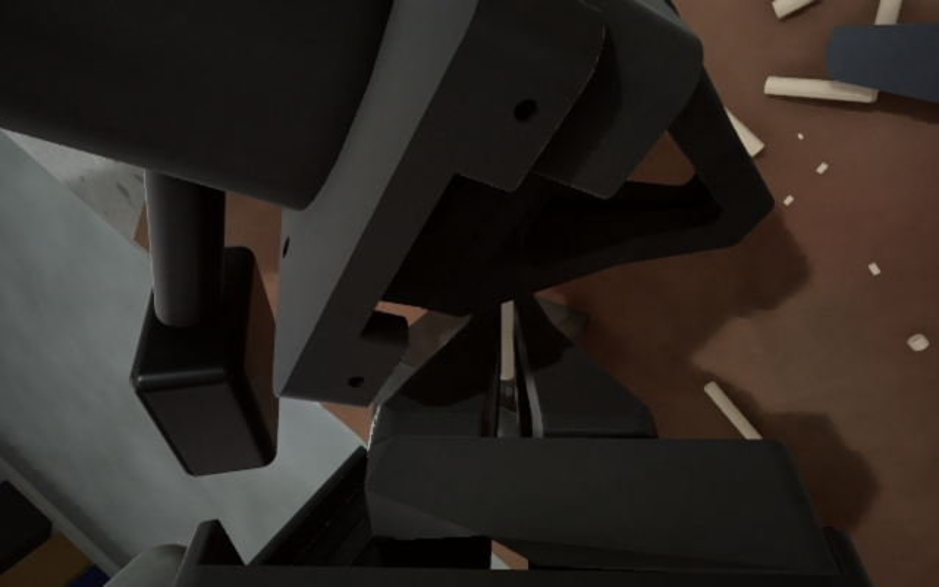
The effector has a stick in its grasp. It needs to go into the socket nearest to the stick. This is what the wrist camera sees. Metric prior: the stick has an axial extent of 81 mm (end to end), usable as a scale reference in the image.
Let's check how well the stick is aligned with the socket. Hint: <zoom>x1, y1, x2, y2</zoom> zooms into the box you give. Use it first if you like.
<zoom>440, 280, 590, 430</zoom>
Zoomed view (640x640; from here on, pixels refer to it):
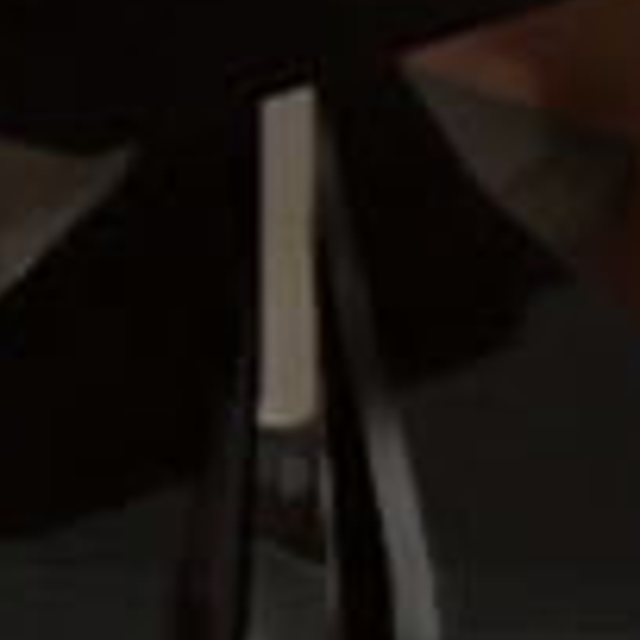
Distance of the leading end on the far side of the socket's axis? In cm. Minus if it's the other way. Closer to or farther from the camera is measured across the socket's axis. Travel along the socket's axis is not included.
+0.41
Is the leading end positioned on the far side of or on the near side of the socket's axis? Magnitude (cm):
0.41 cm to the far side
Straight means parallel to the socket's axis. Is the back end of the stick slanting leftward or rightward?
It slants leftward.
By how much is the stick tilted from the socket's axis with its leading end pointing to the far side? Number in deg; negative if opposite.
+3.3
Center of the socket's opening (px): (266, 473)
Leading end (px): (279, 411)
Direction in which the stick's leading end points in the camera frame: [0.02, 0.85, 0.53]
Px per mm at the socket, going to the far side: 8.7
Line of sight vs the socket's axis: 51.7 deg
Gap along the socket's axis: 0.25 cm
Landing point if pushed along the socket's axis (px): (273, 438)
